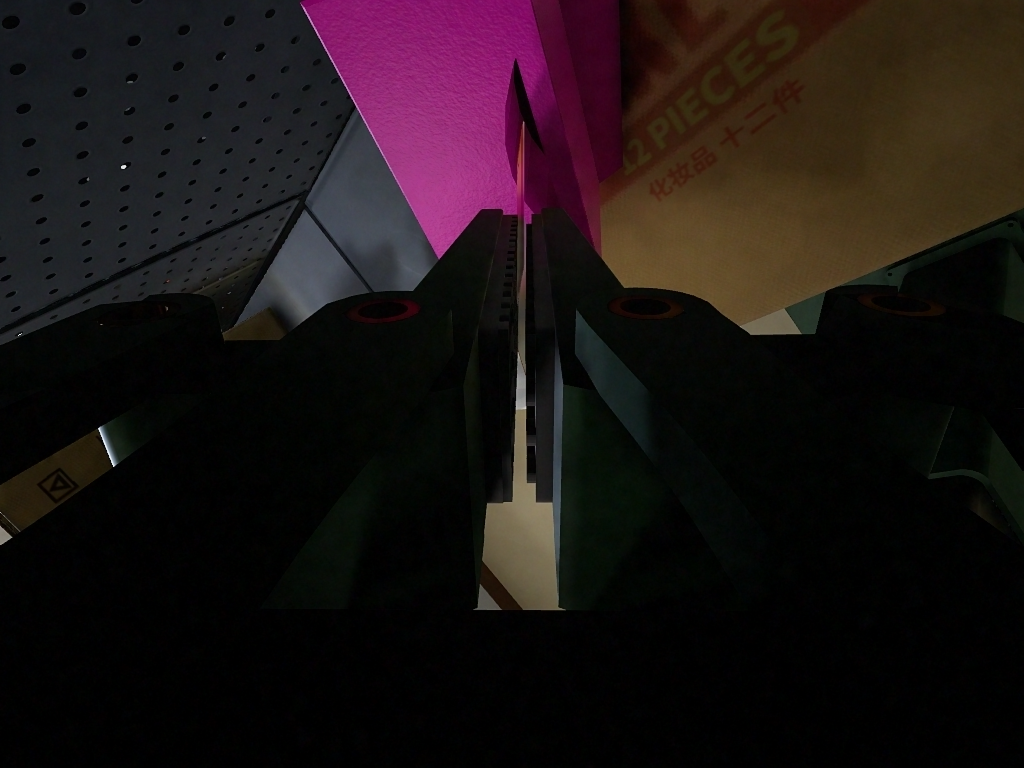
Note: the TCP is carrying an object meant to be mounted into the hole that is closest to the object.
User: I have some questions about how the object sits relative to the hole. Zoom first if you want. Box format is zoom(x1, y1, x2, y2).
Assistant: zoom(260, 0, 700, 440)
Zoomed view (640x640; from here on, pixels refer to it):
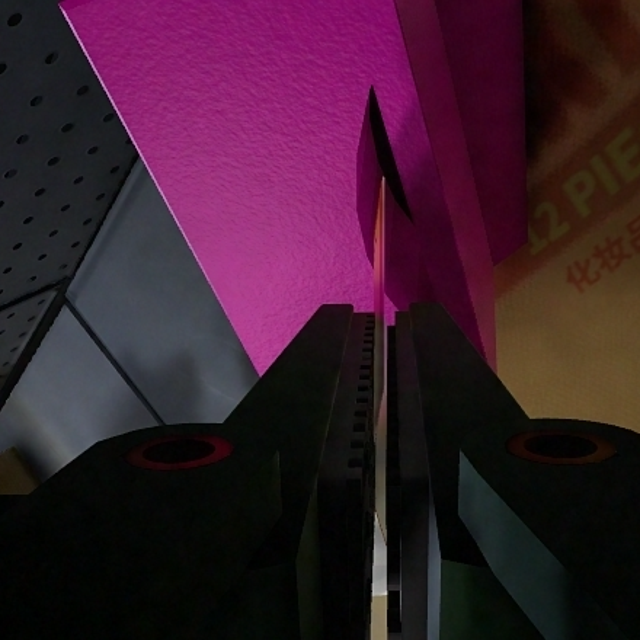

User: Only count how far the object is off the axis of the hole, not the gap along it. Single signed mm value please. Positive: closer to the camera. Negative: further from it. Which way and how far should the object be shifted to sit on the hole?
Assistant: 9.2

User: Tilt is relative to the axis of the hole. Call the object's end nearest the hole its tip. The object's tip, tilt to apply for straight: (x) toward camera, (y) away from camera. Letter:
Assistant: x

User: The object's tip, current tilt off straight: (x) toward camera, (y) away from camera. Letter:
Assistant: y

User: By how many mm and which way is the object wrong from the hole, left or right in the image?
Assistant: 3.1 mm right

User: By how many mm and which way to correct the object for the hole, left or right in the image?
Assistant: 3.1 mm left

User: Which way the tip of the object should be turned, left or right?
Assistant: It should be turned to the right.

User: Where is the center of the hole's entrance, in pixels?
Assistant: [392, 249]

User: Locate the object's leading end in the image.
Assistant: [405, 317]

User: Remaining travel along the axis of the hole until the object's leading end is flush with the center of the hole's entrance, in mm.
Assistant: 6.1 mm

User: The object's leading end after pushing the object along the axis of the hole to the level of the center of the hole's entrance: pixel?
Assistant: [407, 295]
